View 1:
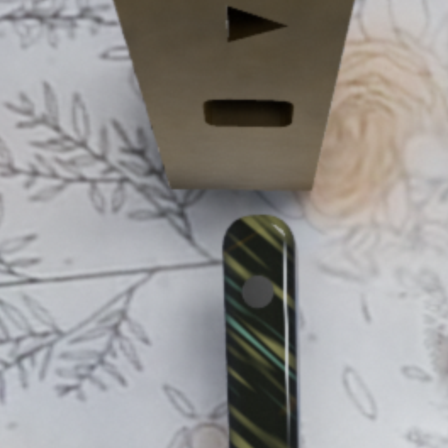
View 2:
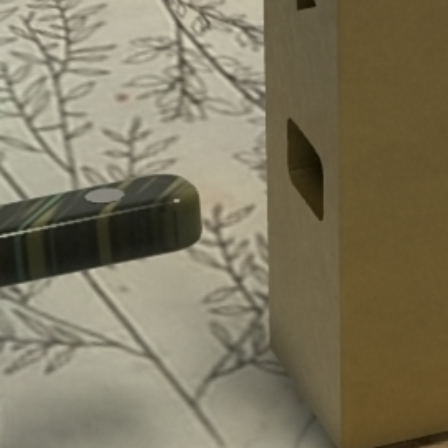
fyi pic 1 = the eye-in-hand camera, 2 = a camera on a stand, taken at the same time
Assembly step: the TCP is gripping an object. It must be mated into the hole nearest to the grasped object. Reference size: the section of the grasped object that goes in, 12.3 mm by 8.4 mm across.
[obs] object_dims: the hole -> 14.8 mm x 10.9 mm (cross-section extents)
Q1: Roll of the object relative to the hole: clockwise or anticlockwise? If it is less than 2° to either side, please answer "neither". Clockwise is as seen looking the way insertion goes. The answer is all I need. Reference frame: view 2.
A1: anticlockwise
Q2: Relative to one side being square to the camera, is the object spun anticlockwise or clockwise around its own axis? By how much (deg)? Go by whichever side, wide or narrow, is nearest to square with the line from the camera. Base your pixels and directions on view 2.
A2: clockwise, 22°
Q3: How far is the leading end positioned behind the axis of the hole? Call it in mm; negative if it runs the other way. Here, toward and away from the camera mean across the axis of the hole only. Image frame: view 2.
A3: -0.7
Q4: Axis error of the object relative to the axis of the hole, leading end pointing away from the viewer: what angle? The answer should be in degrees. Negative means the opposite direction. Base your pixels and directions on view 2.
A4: 1
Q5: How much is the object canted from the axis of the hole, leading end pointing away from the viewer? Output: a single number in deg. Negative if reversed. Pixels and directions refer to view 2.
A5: 1
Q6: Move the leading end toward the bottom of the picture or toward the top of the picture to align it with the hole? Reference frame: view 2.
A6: up
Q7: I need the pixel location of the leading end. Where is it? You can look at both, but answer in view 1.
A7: (259, 219)
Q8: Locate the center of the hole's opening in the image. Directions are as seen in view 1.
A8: (248, 113)
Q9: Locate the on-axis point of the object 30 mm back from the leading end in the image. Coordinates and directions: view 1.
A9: (264, 396)
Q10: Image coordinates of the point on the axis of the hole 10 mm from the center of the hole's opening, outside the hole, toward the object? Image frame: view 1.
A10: (249, 175)
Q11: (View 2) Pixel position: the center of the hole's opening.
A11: (305, 168)
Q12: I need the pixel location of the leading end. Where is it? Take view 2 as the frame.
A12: (196, 206)
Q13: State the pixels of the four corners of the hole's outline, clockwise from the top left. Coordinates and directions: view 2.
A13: (286, 111), (323, 159), (323, 227), (287, 177)
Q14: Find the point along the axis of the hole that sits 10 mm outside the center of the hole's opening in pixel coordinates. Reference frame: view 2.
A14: (238, 181)
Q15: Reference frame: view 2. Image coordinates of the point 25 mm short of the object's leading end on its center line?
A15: (24, 240)
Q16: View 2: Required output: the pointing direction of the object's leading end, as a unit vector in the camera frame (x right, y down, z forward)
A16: [0.91, -0.19, 0.38]
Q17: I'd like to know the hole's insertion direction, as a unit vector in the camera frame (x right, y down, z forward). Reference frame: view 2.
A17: [0.91, -0.18, 0.37]
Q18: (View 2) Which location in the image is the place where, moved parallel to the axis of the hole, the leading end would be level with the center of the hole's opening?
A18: (309, 184)
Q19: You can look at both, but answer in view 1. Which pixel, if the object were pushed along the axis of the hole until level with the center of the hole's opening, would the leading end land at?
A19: (258, 117)
